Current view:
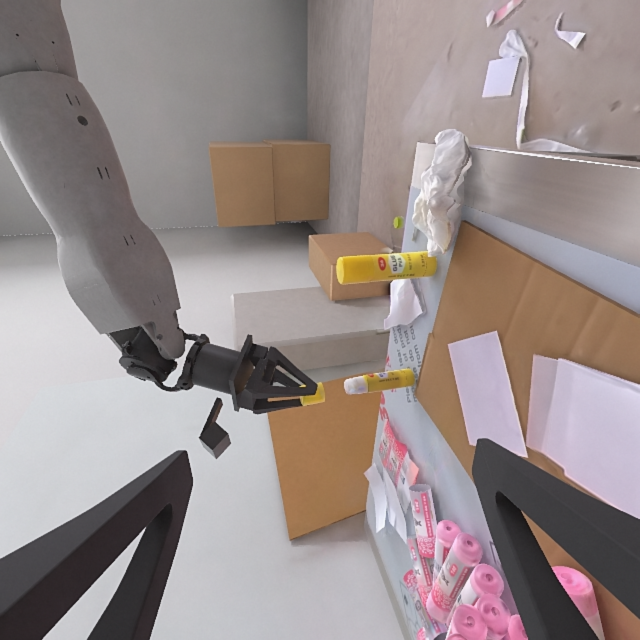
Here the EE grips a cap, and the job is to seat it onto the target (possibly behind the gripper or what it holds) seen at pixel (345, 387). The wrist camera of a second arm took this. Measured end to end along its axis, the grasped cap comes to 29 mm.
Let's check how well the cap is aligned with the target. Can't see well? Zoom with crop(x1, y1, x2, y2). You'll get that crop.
crop(280, 350, 380, 450)
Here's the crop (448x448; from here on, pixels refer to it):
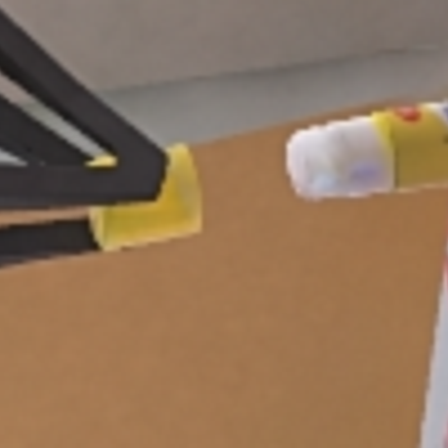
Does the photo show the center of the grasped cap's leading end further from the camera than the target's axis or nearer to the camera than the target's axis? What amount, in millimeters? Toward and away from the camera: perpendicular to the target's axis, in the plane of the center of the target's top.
Unclear from this view: probably between 11.0 mm nearer and 10.0 mm further. A closer look or another angle would help.
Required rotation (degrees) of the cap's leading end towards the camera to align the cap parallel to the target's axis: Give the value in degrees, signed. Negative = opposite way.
0
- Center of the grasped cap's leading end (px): (189, 188)
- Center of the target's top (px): (292, 167)
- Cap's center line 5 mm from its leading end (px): (173, 191)
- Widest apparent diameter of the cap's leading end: 89 px
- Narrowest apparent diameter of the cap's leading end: 18 px
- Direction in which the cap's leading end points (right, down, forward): [0.96, -0.13, 0.23]
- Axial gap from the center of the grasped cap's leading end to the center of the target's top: 32.2 mm
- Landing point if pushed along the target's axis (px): (293, 172)
